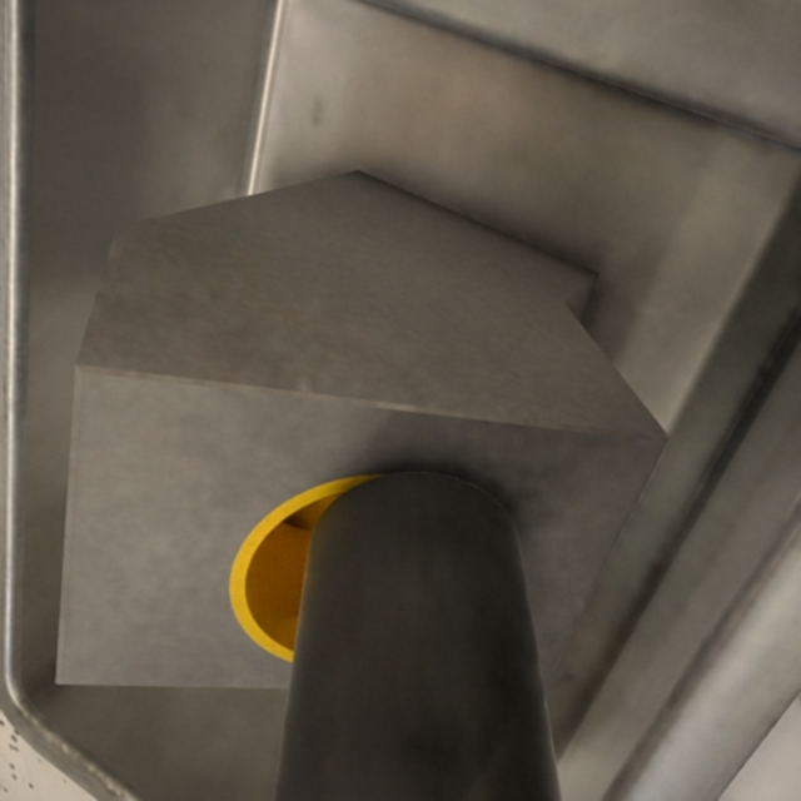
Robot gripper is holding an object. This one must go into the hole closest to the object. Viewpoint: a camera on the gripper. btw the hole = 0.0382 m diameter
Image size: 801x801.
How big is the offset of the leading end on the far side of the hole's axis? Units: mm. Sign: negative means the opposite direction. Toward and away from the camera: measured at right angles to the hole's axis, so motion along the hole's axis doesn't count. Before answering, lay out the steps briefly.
Leading end at (414, 550), hole at (365, 580)
Gap along the axis ≈ 3.1 mm
Pushed straight in, it lands at (410, 536)
Its miss has a component of 31.6 px to the near side
Scale that way ≈ 4.54 px/mm
Offset = 31.6 / 4.54 = 7.0 mm
Answer: -7.0
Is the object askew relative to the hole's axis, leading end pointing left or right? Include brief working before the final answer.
Leading end at (414, 550)
30 mm back along its center line: (416, 722)
If it were straight, that would be at (461, 718)
The difference has a component of 44.5 px left
At about 8.15 px/mm, that's 44.5 / 8.15 = 5.5 mm
Its tail end leans asin(5.5 / 30) = 11° that way, so its leading end points right
Answer: Right
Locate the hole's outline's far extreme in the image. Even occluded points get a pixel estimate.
(385, 655)
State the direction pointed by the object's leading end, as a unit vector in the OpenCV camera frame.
[0.01, -0.55, 0.83]
